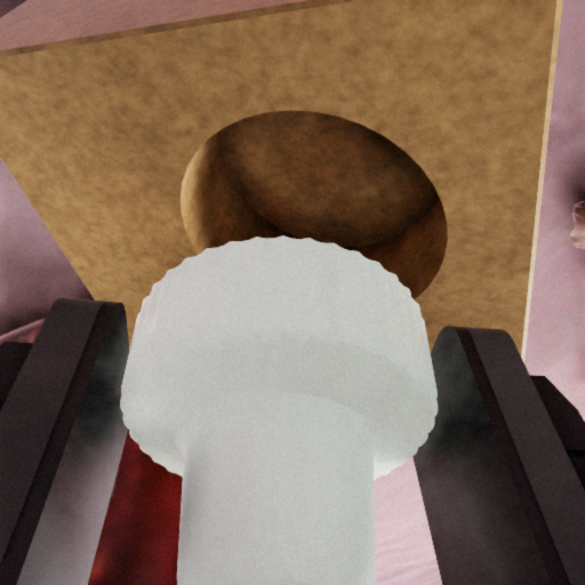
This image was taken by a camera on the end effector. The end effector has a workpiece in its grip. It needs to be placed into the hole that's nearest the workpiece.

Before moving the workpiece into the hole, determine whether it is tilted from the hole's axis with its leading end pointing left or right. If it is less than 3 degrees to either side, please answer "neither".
Left

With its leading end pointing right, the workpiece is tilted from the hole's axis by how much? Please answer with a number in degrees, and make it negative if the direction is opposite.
-12

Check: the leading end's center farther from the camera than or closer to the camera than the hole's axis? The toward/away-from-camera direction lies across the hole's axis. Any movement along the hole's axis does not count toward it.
Farther

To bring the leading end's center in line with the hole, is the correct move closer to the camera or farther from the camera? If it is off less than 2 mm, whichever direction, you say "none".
Closer

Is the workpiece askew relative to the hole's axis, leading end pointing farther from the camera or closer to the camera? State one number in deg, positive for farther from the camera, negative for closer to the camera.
4
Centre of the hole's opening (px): (308,234)
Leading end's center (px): (281,342)
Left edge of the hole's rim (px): (180,195)
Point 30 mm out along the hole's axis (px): (256,399)
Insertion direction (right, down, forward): [0.22, -0.71, 0.67]
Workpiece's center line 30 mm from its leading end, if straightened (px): (213,564)
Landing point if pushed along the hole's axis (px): (306,260)
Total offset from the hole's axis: 5.4 mm
